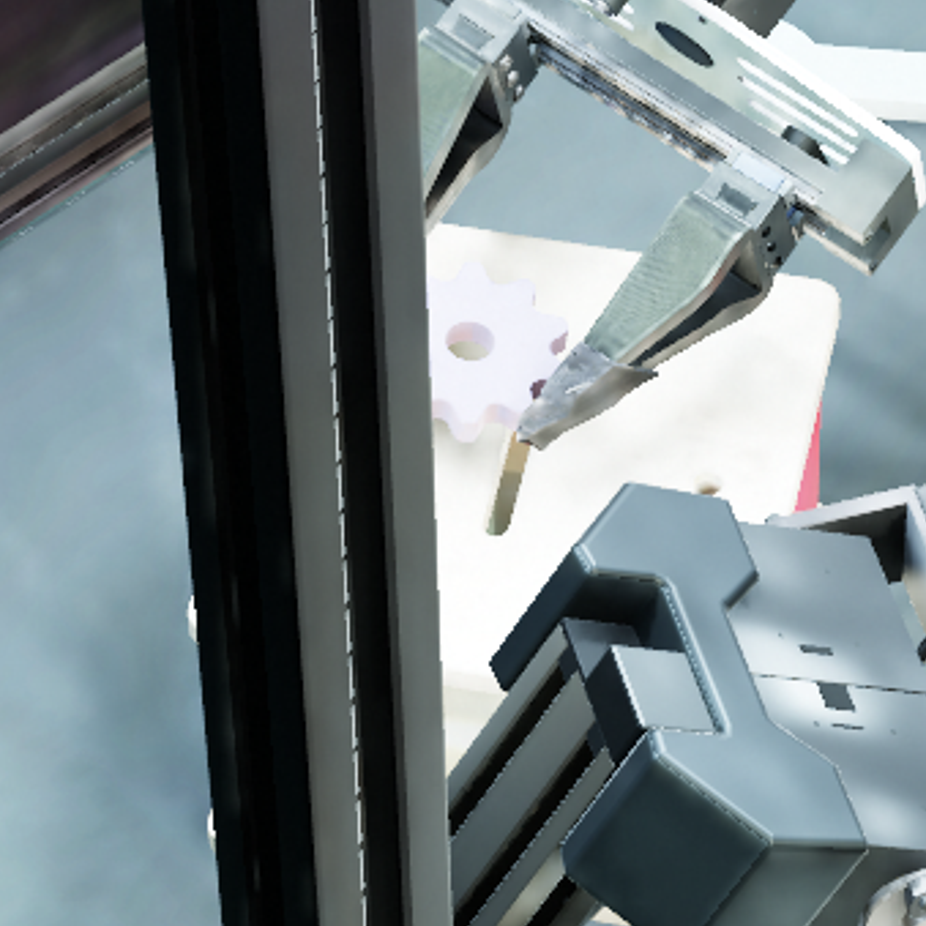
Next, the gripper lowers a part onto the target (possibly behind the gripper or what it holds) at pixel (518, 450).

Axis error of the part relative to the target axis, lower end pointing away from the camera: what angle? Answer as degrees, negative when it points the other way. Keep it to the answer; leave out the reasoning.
2
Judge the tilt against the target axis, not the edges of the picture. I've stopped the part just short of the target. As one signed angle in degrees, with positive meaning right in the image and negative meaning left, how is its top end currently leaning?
6°
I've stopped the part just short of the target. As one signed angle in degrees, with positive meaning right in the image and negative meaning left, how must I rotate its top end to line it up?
-6°
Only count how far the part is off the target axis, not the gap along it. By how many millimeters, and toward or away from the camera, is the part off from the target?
6 mm away from the camera.
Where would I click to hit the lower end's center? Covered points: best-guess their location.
(467, 360)
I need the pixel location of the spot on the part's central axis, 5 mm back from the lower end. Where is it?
(468, 349)
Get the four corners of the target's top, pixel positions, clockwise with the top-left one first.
(309, 201), (844, 280), (740, 716), (181, 625)
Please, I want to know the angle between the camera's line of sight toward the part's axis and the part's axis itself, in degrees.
38 deg
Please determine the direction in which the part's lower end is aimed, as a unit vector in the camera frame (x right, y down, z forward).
[-0.03, 0.58, 0.81]
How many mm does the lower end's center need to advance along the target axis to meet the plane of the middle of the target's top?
31 mm
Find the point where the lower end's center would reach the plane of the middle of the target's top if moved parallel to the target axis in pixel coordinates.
(469, 433)
